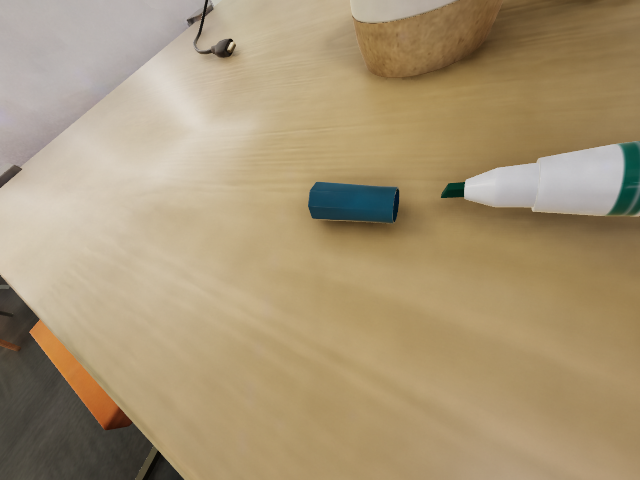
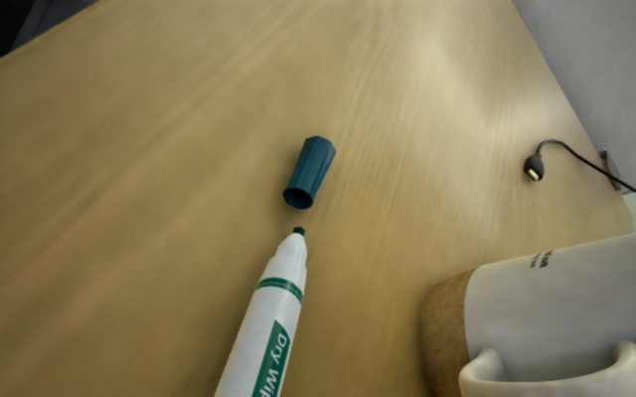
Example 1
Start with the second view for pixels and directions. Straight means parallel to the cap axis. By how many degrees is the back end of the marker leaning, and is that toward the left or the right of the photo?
3°, toward the right.

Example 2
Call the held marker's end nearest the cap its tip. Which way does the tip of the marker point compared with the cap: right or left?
Left

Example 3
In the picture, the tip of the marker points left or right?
left

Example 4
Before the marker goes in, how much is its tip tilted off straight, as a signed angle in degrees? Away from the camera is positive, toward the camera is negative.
+12°

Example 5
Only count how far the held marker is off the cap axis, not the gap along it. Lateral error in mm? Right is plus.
5.4 mm

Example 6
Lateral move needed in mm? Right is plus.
-5.4 mm
